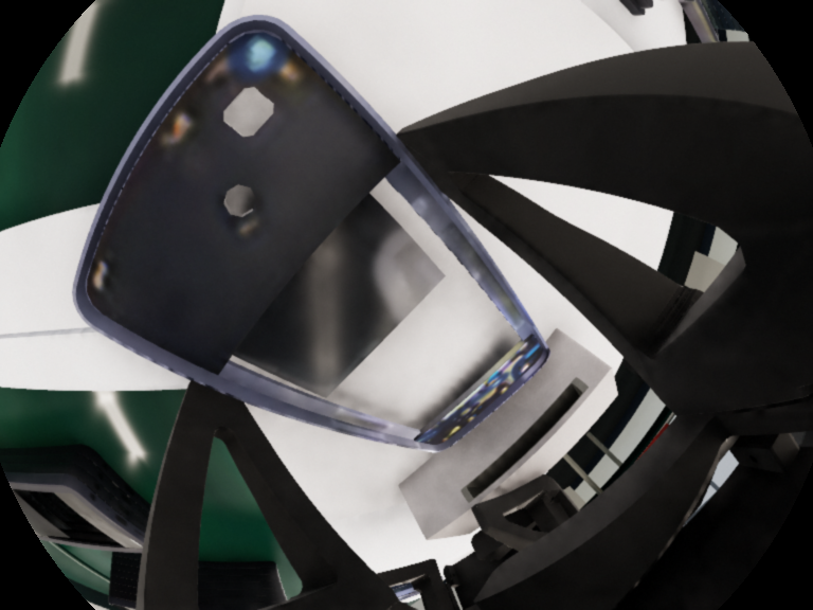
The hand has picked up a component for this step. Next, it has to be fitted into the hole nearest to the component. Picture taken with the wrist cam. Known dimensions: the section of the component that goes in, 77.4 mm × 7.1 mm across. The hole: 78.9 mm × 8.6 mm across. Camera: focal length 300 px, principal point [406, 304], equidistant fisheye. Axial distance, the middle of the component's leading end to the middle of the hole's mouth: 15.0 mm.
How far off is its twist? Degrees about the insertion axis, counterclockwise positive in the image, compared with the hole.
-5

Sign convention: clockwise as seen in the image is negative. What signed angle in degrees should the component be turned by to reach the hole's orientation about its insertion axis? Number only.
5

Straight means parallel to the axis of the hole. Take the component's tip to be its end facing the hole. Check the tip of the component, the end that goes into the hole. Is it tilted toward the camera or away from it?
Away from it

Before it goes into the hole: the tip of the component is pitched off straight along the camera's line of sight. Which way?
Away from the lens

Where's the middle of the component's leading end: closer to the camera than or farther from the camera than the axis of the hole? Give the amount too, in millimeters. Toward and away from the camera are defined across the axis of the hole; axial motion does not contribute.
19.8 mm farther

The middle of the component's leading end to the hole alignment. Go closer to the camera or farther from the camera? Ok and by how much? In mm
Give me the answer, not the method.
19.8 mm closer

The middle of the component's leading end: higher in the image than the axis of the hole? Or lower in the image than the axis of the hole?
higher

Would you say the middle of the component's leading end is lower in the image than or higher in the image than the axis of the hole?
higher

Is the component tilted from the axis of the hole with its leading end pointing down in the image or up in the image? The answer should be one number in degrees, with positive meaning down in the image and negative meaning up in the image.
-1
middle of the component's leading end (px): [493, 404]
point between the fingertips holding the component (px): [290, 280]
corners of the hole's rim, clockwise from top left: [465, 486], [571, 382], [583, 392], [473, 498]
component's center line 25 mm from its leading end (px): [473, 392]
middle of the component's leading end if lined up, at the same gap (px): [513, 440]
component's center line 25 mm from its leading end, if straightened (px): [470, 389]
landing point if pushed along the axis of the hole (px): [505, 410]
